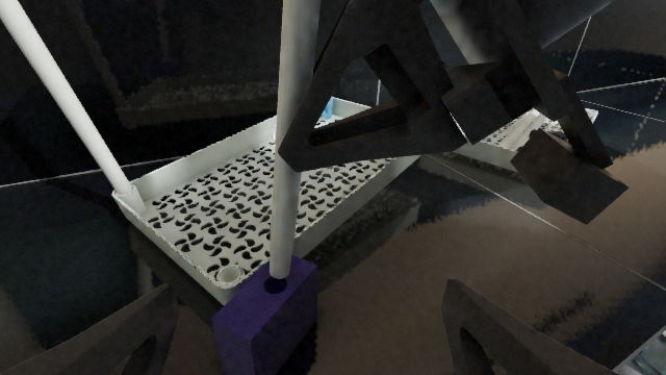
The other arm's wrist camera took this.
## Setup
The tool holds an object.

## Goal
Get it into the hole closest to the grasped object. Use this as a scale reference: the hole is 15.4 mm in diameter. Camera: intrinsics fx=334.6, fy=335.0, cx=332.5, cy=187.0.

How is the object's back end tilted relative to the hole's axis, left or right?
right
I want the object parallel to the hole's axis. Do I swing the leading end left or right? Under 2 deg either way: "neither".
right
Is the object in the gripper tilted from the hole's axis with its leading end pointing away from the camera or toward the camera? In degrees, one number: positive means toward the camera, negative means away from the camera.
-1
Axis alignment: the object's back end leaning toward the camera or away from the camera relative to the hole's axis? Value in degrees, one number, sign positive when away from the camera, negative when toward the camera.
-1
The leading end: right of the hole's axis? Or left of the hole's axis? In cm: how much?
right, 0.3 cm
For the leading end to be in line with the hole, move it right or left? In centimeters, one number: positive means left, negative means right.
+0.3
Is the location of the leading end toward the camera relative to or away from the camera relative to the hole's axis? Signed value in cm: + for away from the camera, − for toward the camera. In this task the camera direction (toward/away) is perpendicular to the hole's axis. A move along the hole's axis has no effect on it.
+0.2
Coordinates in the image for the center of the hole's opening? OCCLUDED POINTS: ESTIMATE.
x=275, y=284
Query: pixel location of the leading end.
x=279, y=272
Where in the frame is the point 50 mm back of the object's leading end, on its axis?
x=284, y=207
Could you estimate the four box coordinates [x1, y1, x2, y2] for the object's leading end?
[269, 265, 289, 279]
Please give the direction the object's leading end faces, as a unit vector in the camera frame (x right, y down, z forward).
[-0.14, 0.85, 0.50]
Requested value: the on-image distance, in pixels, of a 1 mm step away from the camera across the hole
1.2
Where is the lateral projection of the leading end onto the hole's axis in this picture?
x=274, y=275
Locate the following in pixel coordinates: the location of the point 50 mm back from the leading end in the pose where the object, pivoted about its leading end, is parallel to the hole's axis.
x=275, y=206
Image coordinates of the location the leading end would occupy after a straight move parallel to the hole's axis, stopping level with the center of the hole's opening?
x=280, y=281
